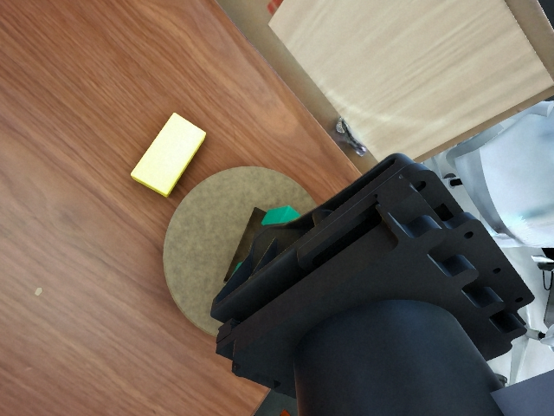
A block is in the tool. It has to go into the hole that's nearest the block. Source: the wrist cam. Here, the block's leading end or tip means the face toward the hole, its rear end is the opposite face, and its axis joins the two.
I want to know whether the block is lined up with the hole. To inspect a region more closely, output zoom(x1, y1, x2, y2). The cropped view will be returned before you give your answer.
zoom(180, 180, 370, 370)
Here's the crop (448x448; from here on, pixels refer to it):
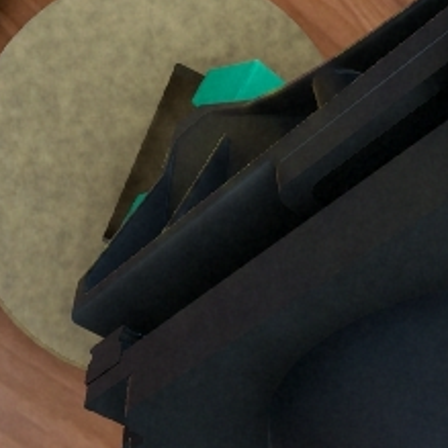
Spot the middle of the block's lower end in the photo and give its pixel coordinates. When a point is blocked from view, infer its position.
[199, 169]
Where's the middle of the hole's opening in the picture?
[182, 166]
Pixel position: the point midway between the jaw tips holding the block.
[226, 142]
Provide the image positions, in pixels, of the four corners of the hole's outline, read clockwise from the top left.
[176, 62], [254, 99], [188, 273], [101, 241]
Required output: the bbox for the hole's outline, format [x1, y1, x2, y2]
[101, 62, 254, 273]
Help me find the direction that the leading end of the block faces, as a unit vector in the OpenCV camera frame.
[-0.52, 0.10, 0.85]
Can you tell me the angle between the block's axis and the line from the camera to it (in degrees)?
28.7°
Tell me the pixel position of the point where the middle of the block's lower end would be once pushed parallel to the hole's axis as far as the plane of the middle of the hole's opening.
[191, 168]
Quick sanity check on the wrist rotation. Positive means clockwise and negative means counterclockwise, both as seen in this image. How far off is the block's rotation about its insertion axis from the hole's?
8.9°
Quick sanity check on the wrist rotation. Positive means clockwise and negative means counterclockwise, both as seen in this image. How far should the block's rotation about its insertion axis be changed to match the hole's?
-8.9°
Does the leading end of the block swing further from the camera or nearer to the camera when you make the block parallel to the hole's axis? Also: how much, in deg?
further, 8.3°
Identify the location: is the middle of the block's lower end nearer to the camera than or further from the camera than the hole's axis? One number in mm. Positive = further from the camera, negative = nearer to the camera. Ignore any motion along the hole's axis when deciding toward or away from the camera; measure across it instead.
+3
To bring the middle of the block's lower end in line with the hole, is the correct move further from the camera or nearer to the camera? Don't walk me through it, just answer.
nearer
